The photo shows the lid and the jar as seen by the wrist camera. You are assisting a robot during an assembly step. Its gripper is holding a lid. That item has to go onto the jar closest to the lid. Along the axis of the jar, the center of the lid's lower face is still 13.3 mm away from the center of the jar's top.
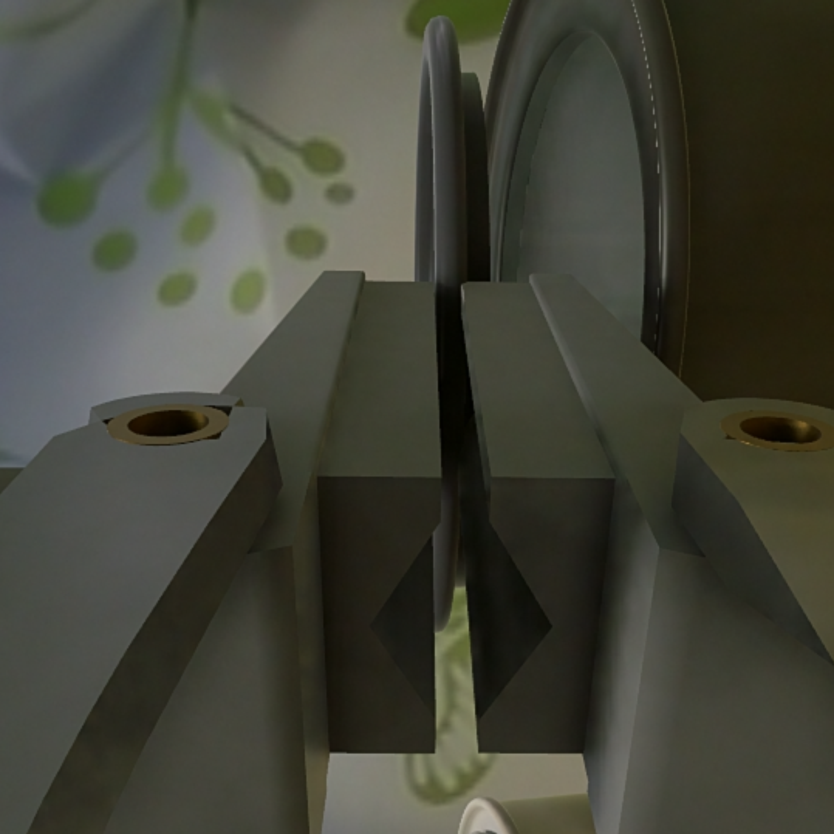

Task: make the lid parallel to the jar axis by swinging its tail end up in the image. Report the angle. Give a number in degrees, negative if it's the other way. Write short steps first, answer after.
Leading end at (464, 344)
10 mm back along its center line: (398, 344)
If it were straight, that would be at (399, 345)
The difference has a component of 1.2 px up in the image
At about 6.85 px/mm, that's 1.2 / 6.85 = 0.2 mm
Its tail end leans asin(0.2 / 10) = 1° that way, so its leading end points down in the image
=> -1
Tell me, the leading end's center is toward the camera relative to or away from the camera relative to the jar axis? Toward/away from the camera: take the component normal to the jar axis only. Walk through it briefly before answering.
Leading end at (464, 344), jar at (535, 300)
Gap along the axis ≈ 13.3 mm
Pushed straight on, it lands at (548, 343)
Its miss has a component of 14.7 px toward the camera
Scale that way ≈ 1.81 px/mm
Offset = 14.7 / 1.81 = 8.1 mm
=> toward
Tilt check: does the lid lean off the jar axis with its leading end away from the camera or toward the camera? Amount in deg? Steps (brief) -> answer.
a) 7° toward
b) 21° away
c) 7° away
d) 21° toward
If it were straight, the lid would be seen about 78° from end-on
It's seen about 85° from end-on
Its tail end leans 85 - 78 = 7° away from the camera, so its leading end points toward the camera
=> a
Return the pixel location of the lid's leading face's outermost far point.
(448, 341)
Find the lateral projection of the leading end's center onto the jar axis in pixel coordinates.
(453, 300)
